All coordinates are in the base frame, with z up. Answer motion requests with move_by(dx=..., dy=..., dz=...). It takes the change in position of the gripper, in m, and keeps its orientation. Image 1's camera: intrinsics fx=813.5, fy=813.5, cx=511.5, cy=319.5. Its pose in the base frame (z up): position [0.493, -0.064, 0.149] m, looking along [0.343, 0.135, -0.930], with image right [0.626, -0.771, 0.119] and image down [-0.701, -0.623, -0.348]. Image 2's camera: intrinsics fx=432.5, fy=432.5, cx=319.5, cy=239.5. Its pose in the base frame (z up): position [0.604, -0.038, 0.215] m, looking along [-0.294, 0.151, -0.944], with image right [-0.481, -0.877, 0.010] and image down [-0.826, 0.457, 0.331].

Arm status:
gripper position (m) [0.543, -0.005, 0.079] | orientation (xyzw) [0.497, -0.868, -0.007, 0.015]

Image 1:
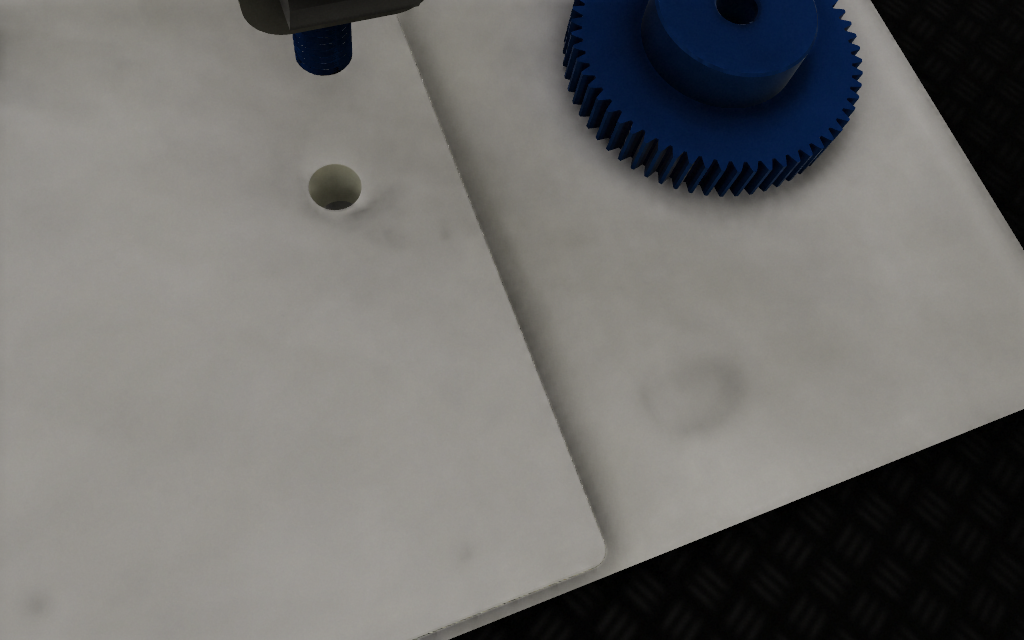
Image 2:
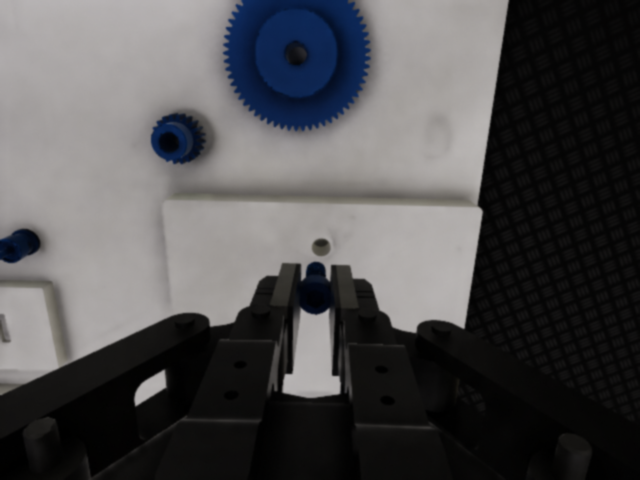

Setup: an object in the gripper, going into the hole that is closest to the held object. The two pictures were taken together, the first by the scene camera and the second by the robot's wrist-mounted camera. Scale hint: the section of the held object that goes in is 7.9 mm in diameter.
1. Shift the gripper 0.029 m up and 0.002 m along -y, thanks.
move_by(dx=0.000, dy=-0.002, dz=0.029)
